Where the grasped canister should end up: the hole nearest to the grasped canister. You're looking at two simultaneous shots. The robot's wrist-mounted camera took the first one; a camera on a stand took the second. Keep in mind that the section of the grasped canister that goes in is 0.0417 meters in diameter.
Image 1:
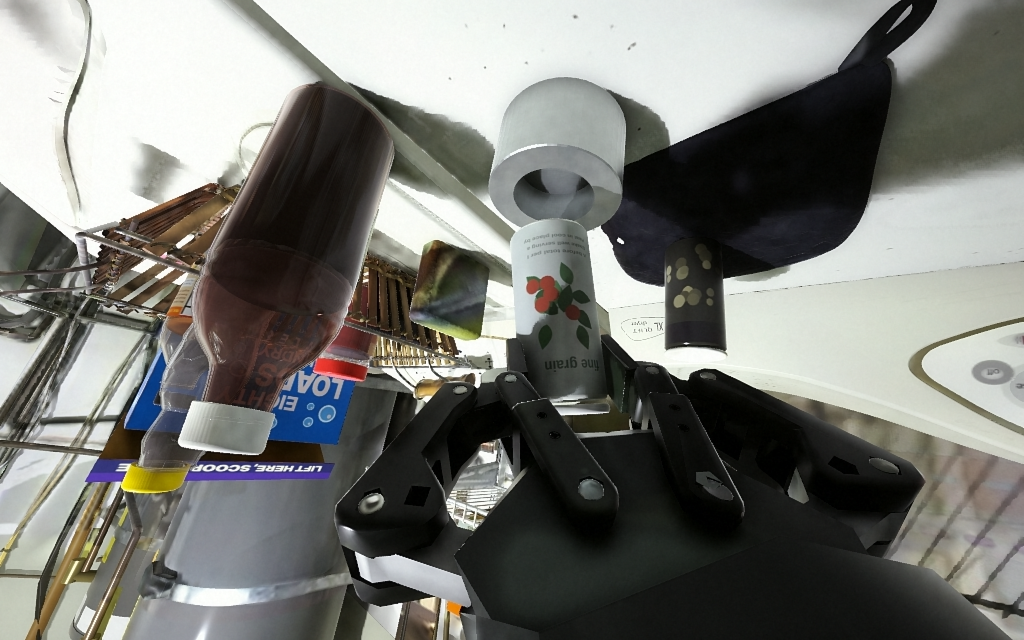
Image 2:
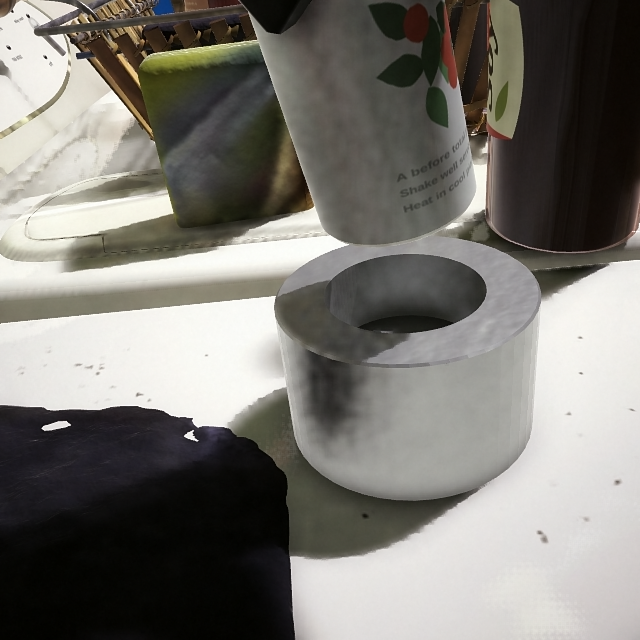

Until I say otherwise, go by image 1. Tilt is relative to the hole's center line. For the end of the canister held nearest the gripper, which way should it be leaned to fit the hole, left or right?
left

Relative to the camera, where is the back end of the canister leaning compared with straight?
Away from the camera
